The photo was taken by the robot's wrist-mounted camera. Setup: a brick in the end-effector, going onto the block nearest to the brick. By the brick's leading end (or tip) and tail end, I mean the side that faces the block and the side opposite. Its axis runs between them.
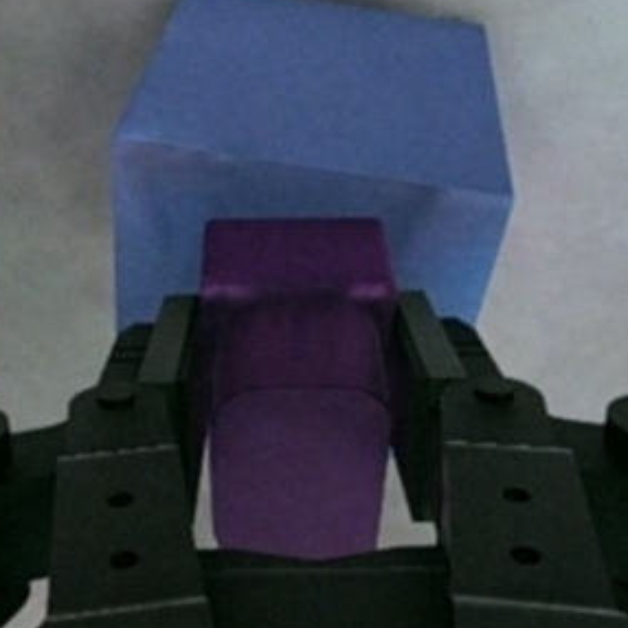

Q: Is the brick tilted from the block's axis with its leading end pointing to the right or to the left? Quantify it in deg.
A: left, 7°
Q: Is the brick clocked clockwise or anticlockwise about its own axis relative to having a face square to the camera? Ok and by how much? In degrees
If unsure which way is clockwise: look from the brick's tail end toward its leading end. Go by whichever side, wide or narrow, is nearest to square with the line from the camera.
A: clockwise, 3°
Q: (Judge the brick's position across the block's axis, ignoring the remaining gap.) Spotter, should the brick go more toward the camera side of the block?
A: Yes
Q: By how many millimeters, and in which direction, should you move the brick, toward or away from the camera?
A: 4.2 mm toward the camera
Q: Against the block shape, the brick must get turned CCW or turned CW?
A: CW
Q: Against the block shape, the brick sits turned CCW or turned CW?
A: CCW
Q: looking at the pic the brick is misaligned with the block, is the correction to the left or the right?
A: to the left
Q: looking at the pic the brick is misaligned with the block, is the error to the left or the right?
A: to the right
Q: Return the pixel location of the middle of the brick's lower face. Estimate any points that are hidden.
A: [290, 358]
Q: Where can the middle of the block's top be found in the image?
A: [290, 321]
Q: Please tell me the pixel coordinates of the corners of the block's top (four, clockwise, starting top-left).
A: [108, 135], [520, 190], [434, 469], [115, 421]
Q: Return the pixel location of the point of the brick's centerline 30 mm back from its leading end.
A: [297, 485]
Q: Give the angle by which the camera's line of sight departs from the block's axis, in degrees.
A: 41°
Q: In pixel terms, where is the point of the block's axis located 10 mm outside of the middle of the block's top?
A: [285, 358]
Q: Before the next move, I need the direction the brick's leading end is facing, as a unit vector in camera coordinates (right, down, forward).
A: [0.00, -0.61, 0.79]
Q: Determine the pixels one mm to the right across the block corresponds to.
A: 5.3
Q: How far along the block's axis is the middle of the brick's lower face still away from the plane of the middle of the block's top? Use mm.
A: 5.5 mm
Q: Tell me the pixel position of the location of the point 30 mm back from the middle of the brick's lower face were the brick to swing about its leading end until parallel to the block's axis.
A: [273, 486]
